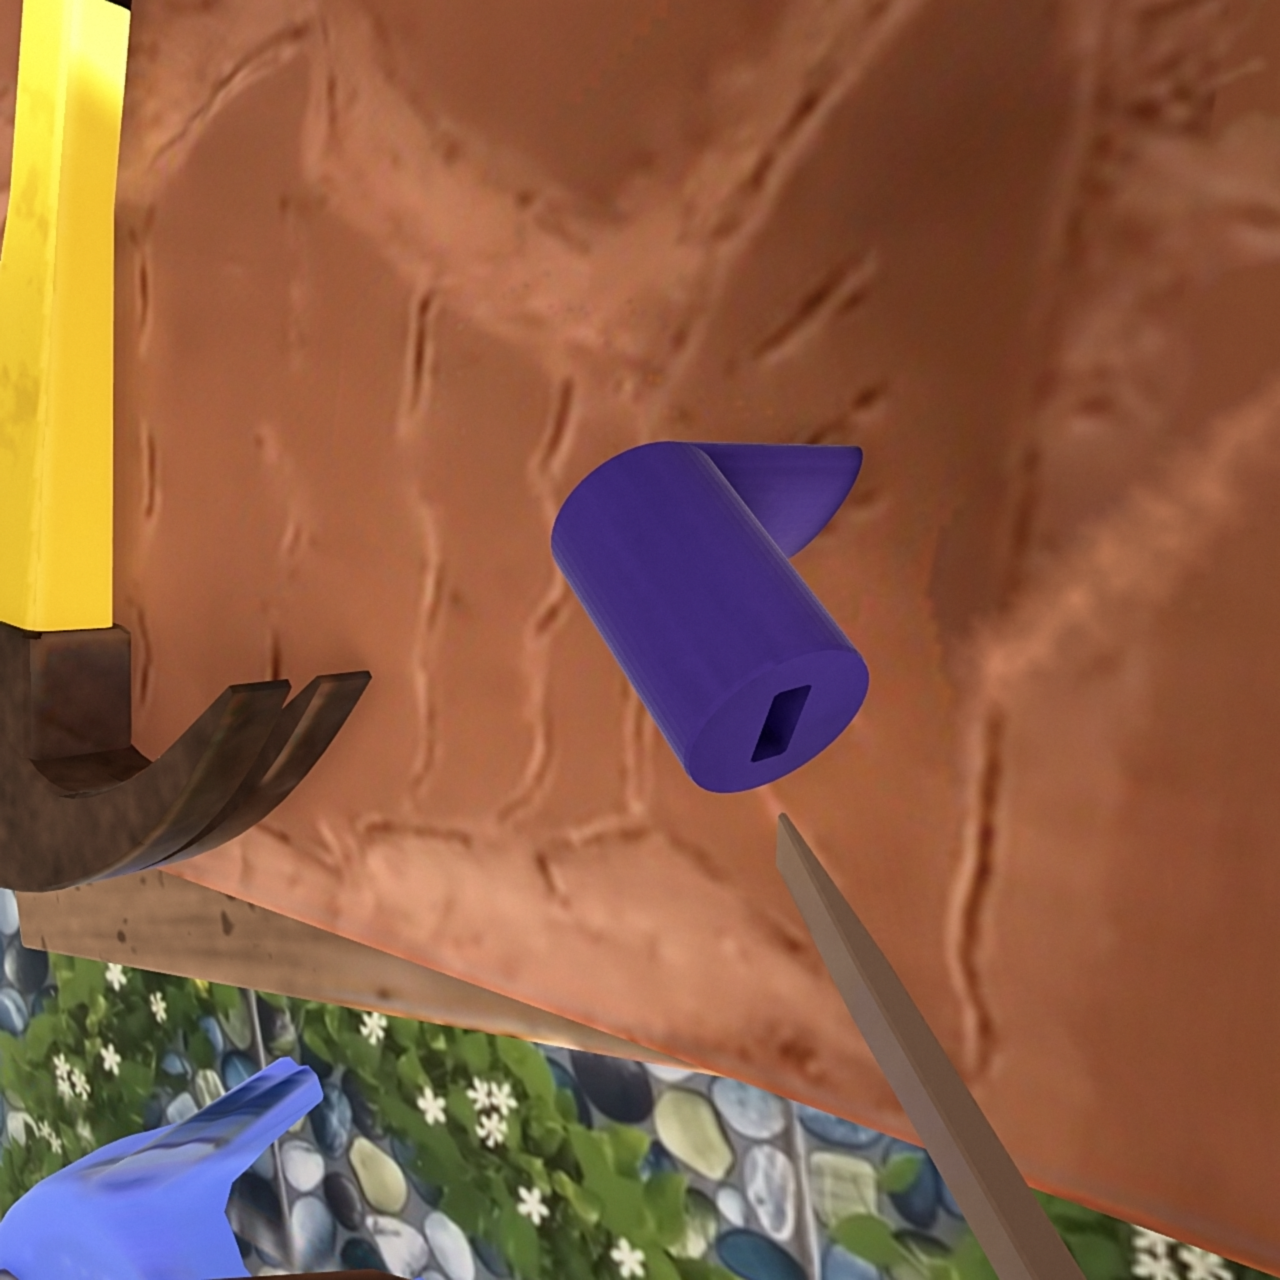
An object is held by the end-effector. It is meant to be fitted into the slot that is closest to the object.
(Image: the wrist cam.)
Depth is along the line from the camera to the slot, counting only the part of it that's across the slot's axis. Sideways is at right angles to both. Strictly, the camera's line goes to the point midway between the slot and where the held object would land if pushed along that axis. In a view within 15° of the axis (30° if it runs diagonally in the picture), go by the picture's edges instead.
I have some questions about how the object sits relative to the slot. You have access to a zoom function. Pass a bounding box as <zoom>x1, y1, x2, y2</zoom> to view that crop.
<zoom>560, 490, 1200, 1130</zoom>
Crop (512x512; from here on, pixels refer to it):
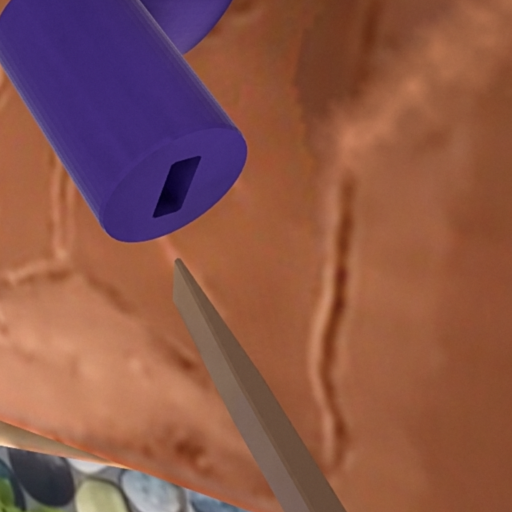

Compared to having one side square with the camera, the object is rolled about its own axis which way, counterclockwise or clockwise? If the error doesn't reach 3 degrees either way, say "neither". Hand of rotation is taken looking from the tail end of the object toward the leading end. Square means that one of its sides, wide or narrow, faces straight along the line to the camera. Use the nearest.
clockwise

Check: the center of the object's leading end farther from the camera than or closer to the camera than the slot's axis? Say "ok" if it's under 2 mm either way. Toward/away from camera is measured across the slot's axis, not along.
farther

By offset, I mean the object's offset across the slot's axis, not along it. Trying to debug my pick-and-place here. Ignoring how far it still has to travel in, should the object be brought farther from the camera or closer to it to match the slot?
Closer

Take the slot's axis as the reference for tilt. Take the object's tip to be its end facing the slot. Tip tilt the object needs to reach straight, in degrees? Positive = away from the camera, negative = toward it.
-4.5°

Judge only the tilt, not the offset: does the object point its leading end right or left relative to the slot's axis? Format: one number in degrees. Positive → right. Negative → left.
2.0

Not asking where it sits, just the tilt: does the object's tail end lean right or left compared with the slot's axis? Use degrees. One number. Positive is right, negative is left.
-2.0

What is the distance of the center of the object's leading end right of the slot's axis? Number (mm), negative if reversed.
-5

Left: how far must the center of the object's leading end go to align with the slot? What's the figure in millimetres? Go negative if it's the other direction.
-5

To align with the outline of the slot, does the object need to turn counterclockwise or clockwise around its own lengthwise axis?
clockwise

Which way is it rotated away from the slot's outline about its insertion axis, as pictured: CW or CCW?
CCW
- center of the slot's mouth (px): [176, 187]
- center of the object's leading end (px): [176, 279]
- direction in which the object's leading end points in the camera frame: [-0.39, -0.67, 0.63]
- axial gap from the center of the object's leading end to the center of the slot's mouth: 7 mm
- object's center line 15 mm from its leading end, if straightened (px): [254, 398]
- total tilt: 4.9 degrees
